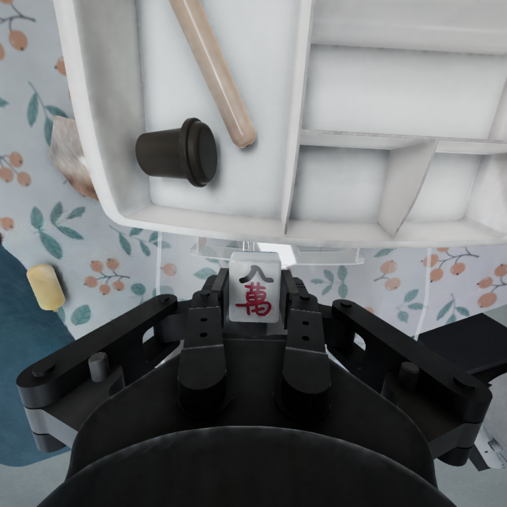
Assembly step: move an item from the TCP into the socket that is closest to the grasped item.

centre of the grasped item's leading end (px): [253, 314]
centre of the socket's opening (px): [242, 325]
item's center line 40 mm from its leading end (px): [255, 259]
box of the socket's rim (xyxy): [215, 314, 268, 337]
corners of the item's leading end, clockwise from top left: [232, 306], [275, 307], [278, 323], [229, 322]
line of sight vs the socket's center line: 56°
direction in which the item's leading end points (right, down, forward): [-0.02, 0.96, 0.27]
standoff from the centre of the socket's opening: 7.6 mm
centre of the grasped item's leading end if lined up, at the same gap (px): [243, 315]
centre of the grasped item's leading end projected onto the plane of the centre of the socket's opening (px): [253, 324]

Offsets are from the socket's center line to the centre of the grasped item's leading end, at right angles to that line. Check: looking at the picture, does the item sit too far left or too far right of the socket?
Too far right

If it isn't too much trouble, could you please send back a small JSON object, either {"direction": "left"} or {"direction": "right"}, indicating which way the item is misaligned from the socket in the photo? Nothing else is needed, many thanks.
{"direction": "right"}

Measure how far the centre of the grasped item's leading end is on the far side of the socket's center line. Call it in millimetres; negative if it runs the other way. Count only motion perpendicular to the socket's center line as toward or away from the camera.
1.7
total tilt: 2°
